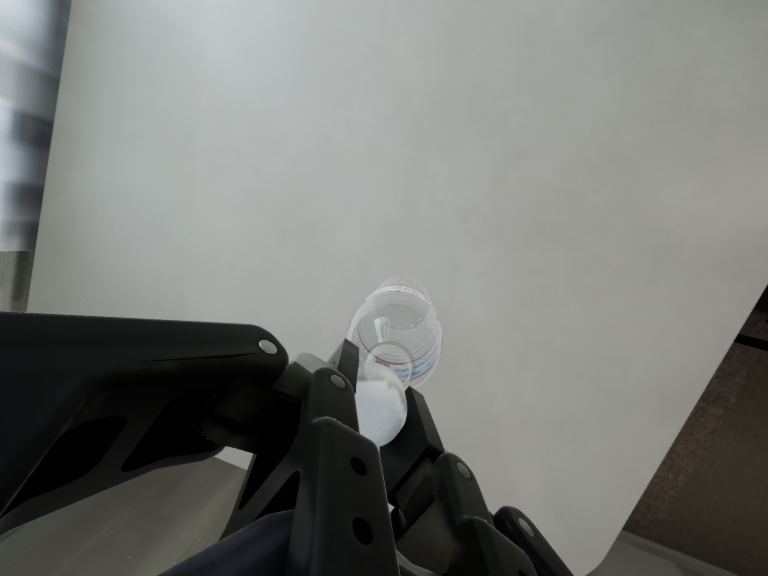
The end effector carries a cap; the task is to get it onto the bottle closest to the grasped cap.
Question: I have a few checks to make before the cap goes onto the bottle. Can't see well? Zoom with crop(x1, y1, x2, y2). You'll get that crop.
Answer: crop(330, 290, 480, 440)
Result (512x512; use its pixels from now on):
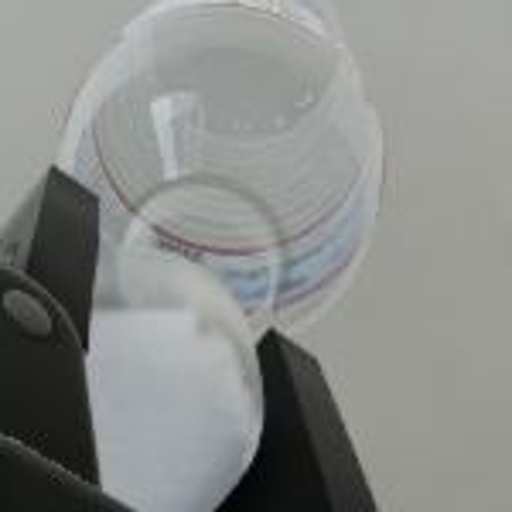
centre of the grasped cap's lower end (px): [127, 366]
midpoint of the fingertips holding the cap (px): [137, 320]
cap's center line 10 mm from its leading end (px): [128, 416]
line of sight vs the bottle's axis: 25°
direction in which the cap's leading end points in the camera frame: [-0.06, -0.14, 0.99]
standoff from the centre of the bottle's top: 30 mm
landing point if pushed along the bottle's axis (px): [160, 258]
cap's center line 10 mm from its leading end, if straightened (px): [112, 416]
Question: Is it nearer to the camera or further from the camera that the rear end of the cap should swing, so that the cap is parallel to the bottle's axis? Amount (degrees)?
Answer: further, 2°
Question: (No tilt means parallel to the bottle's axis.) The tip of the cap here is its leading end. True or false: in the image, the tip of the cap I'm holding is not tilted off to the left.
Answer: False
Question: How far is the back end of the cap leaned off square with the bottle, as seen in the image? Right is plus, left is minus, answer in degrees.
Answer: 9°
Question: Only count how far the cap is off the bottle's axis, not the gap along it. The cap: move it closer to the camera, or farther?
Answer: Farther
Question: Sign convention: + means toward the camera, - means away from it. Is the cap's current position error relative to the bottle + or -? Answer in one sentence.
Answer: The error is +.
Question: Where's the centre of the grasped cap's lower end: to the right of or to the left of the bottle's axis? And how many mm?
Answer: left, 6 mm
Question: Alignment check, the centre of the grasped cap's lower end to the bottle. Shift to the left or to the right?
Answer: right
